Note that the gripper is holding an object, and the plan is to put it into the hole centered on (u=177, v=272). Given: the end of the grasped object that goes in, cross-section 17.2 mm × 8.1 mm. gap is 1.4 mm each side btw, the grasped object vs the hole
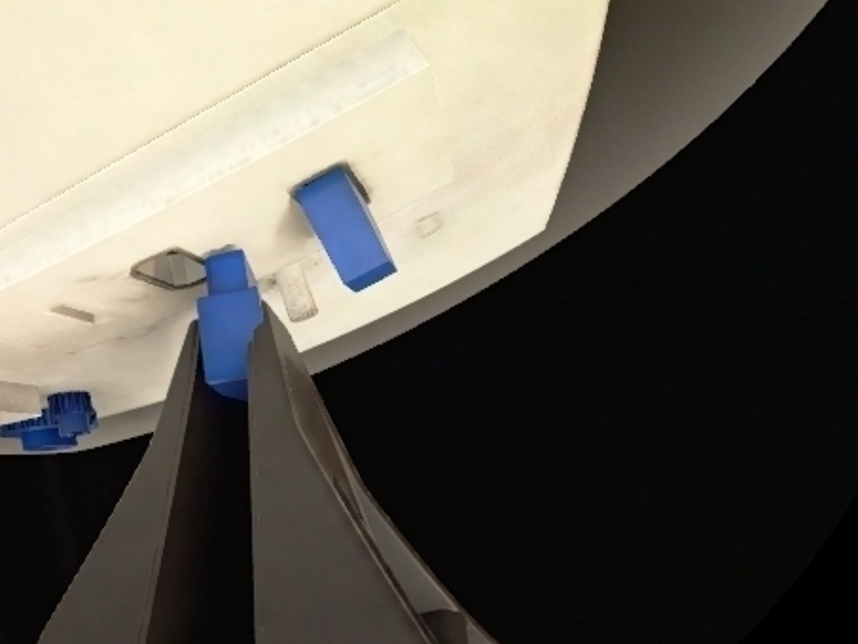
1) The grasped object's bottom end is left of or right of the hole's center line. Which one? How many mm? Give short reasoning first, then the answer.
Leading end at (231, 270), hole at (177, 272)
Gap along the axis ≈ 3.1 mm
Pushed straight in, it lands at (227, 258)
Its miss has a component of 52.6 px right
Scale that way ≈ 4.71 px/mm
Offset = 52.6 / 4.71 = 11.2 mm
Final answer: right, 11.2 mm
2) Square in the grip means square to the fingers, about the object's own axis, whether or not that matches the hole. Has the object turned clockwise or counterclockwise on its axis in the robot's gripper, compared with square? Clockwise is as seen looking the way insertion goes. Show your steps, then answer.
Across its leading end, its midline runs from (212, 274) to (250, 266)
Square in the fingers, that would run from (214, 276) to (248, 264)
So it's rolled about 16° clockwise
Final answer: clockwise
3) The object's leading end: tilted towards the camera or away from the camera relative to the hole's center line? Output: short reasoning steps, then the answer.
If it were straight, the object would be seen about 69° from end-on
It's seen about 64° from end-on
Its back end leans 69 - 64 = 5° towards the camera, so its leading end points away from the camera
Final answer: away
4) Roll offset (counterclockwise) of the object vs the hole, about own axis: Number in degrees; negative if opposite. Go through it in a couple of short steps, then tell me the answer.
Across its leading end, its midline runs from (212, 274) to (250, 266)
Matched to the hole, that would run from (214, 276) to (248, 264)
So it's rolled about 16° clockwise
Final answer: -16
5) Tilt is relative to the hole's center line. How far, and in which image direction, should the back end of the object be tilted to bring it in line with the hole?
7° to the right
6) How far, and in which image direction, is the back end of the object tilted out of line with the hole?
7° to the left
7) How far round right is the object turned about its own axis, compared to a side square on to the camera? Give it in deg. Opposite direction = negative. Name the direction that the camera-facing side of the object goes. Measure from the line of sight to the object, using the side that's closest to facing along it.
-9
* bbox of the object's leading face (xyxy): [202, 248, 257, 289]
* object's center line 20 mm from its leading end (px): (245, 361)
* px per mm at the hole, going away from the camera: 1.8
